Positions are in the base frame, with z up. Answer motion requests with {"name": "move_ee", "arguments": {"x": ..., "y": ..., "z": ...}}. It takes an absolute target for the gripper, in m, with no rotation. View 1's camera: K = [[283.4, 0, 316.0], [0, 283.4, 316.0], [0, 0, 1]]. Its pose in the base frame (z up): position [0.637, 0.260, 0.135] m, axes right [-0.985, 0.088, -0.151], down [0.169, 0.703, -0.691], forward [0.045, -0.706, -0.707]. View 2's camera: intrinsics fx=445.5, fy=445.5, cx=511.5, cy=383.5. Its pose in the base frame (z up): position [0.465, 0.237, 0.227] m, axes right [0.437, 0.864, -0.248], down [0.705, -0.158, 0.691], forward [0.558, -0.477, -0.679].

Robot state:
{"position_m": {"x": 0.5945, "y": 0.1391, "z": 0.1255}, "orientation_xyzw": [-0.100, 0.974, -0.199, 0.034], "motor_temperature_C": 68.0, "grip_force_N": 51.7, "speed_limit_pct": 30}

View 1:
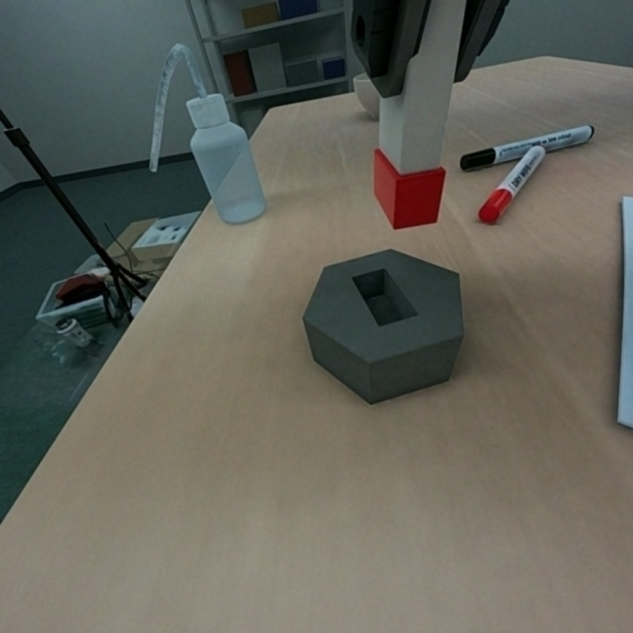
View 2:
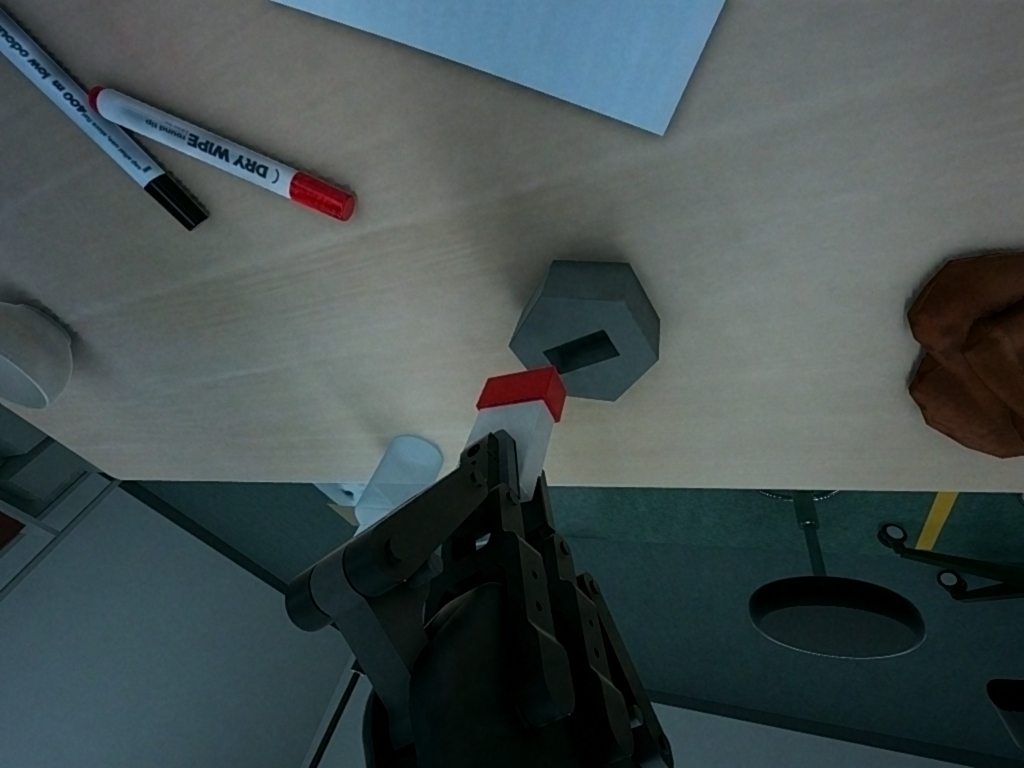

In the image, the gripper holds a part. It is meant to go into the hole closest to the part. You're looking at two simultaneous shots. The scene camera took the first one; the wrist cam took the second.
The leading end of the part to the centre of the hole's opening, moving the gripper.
{"name": "move_ee", "arguments": {"x": 0.6081, "y": 0.1577, "z": 0.0908}}
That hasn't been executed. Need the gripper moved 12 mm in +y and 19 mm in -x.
{"name": "move_ee", "arguments": {"x": 0.5755, "y": 0.1511, "z": 0.1255}}
